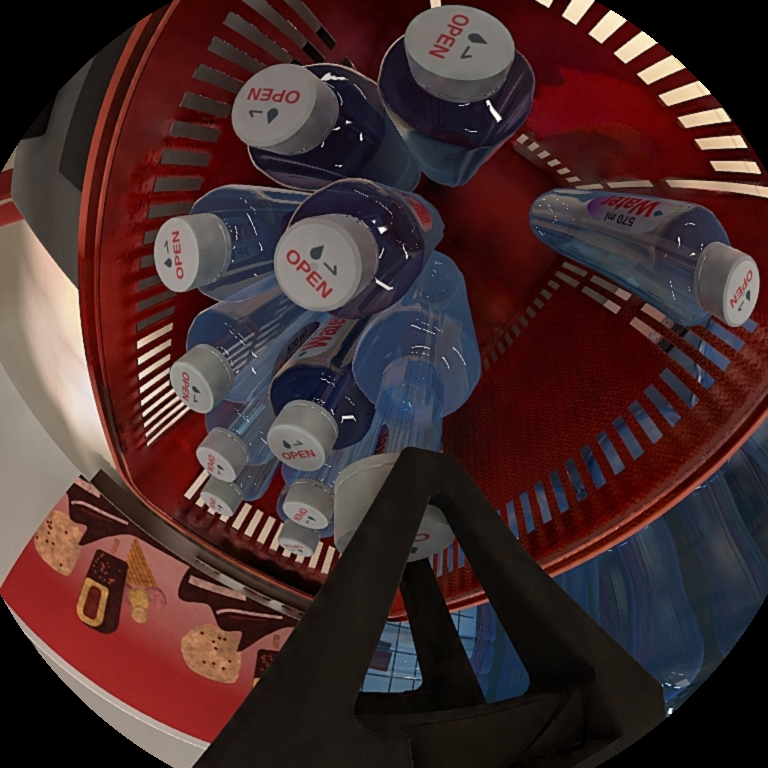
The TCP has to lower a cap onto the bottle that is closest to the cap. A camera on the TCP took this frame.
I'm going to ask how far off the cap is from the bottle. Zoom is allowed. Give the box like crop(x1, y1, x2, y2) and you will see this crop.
crop(300, 330, 520, 550)
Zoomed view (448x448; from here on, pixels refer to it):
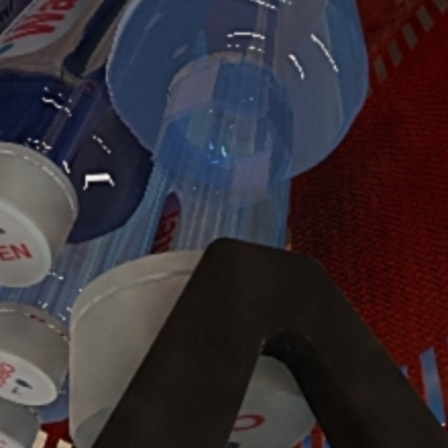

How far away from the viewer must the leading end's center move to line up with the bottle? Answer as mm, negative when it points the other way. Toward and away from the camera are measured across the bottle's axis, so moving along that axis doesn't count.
-0.6

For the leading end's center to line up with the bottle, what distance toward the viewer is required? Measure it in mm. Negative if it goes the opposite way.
0.6

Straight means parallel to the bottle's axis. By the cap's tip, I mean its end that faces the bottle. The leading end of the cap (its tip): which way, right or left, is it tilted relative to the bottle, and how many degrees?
Left, 15°

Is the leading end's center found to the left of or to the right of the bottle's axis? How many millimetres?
Left, 0.4 mm

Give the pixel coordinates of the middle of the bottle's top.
(219, 159)

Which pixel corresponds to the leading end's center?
(183, 317)

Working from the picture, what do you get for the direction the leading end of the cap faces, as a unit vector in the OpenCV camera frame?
[-0.07, -0.61, 0.79]

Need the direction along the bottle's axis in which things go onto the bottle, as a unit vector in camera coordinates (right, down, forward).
[0.18, -0.54, 0.82]

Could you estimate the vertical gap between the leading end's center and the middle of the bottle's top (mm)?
37.4 mm

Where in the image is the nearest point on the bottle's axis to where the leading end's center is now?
(187, 316)

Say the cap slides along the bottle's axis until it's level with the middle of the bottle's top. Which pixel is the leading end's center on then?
(216, 161)

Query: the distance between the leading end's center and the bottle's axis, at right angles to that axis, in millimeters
0.7 mm
